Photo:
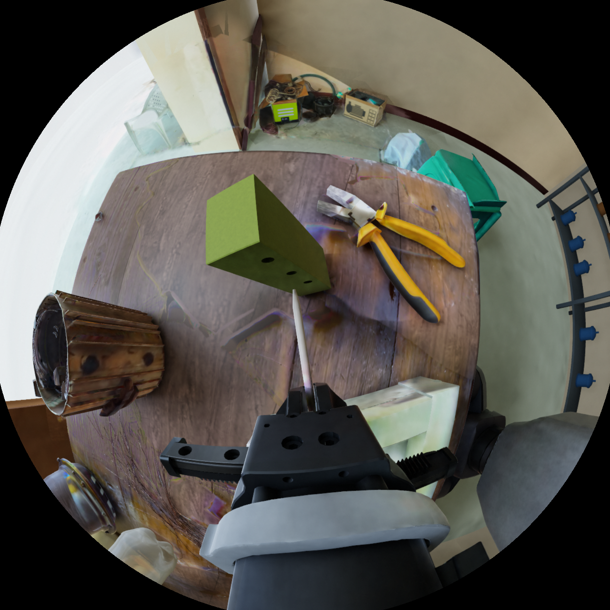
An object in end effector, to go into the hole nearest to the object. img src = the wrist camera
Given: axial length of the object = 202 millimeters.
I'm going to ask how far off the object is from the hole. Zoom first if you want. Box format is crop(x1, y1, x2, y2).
crop(250, 250, 350, 350)
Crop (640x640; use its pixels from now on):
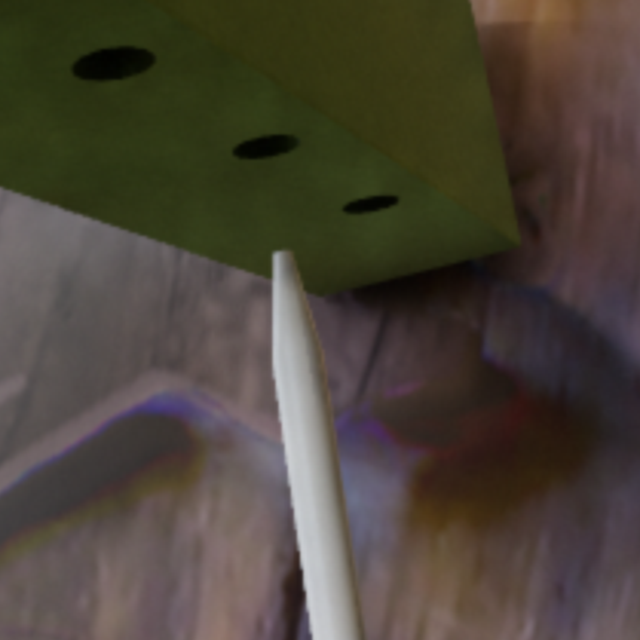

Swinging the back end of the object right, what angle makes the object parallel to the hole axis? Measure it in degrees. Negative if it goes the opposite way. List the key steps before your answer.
Leading end at (282, 253)
30 mm back along its center line: (324, 521)
If it were straight, that would be at (328, 522)
The difference has a component of 3.6 px left
At about 9.42 px/mm, that's 3.6 / 9.42 = 0.4 mm
Its back end leans asin(0.4 / 30) = 1° that way, so its leading end points right
Final answer: +1

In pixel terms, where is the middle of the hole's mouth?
(266, 147)

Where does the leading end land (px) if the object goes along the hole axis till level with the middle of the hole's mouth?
(266, 151)

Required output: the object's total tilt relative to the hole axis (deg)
5 deg
